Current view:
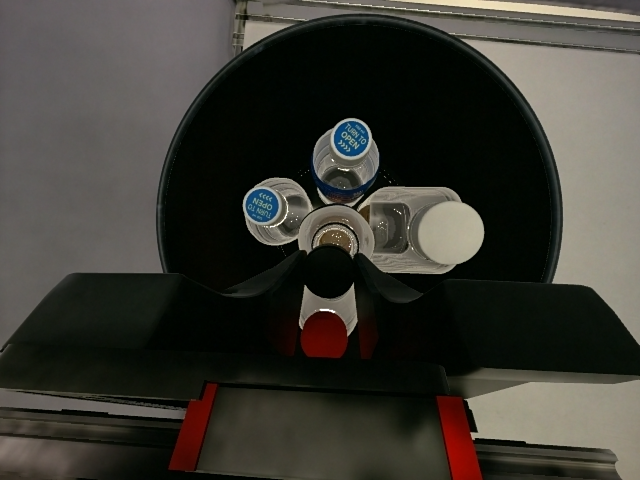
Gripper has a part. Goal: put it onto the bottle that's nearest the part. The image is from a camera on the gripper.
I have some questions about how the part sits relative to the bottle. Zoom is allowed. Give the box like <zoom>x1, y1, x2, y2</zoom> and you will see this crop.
<zoom>270, 190, 410, 330</zoom>
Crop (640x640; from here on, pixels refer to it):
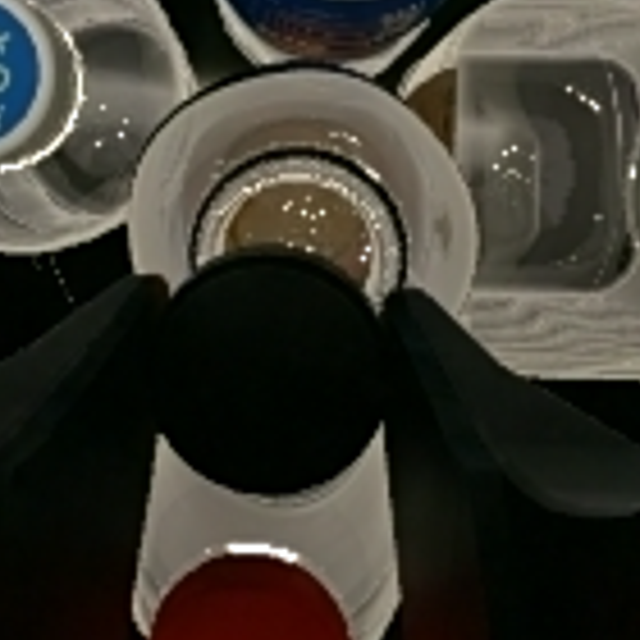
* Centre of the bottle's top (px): [296, 264]
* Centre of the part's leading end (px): [269, 358]
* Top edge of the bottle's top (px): [296, 168]
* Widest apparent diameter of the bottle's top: 192 px
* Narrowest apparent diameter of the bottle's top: 186 px
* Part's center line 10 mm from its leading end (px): [267, 376]
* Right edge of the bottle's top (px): [392, 265]
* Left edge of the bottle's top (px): [200, 264]
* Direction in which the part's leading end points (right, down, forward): [0.07, -0.09, 0.99]
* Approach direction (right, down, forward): [0.07, -0.06, 1.00]
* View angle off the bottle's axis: 6°
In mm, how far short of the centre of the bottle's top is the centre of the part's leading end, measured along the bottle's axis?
Unclear when looking along the axis: probably 0 to 7 mm. A look from the side would settle it.
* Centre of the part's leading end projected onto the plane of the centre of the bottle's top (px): [270, 356]
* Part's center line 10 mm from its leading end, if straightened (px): [266, 373]
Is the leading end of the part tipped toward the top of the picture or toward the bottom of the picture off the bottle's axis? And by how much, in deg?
2° up
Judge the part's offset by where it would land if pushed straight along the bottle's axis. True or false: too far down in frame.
True
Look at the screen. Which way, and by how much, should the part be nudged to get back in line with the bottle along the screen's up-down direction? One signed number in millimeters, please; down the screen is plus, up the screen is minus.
-12 mm
